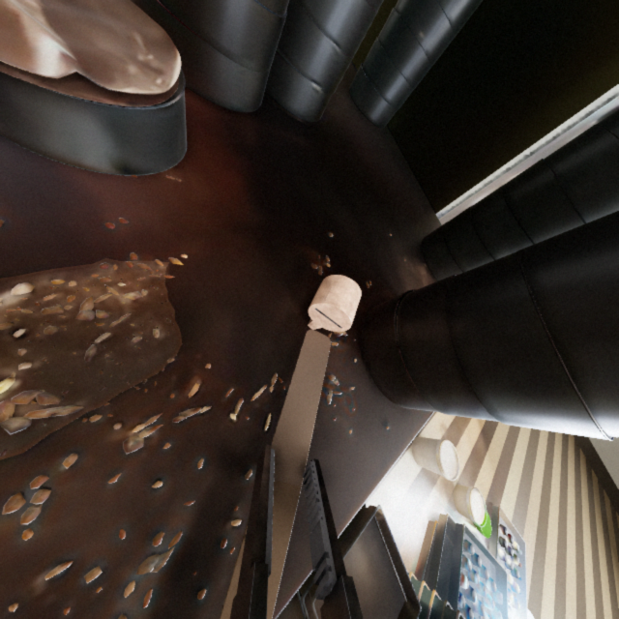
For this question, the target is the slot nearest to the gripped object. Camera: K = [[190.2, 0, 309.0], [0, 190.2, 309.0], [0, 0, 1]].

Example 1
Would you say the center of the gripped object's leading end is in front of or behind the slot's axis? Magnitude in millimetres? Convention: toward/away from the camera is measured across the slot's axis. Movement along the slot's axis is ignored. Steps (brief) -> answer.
Leading end at (320, 332), slot at (328, 318)
Gap along the axis ≈ 14.7 mm
Pushed straight in, it lands at (325, 321)
Its miss has a component of 4.1 px away from the viewer
Scale that way ≈ 0.52 px/mm
Offset = 4.1 / 0.52 = 7.9 mm
Final answer: 7.9 mm behind
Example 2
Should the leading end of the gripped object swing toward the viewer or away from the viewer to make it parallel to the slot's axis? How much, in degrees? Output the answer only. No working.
0°
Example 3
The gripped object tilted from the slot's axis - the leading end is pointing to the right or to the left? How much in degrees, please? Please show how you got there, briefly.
Leading end at (320, 332)
50 mm back along its center line: (307, 383)
If it were straight, that would be at (299, 380)
The difference has a component of 8.1 px to the right
At about 1.18 px/mm, that's 8.1 / 1.18 = 6.9 mm
Its tail end leans asin(6.9 / 50) = 8° that way, so its leading end points to the left
Final answer: 8° left
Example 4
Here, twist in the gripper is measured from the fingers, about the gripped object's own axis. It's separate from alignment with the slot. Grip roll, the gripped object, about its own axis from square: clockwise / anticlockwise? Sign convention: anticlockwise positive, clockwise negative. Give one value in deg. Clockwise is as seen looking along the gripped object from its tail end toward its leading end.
-2
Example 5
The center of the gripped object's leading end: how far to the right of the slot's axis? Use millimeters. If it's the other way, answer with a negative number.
-2.4
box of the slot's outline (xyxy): [317, 309, 340, 326]
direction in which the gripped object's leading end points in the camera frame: [0.25, -0.80, 0.54]
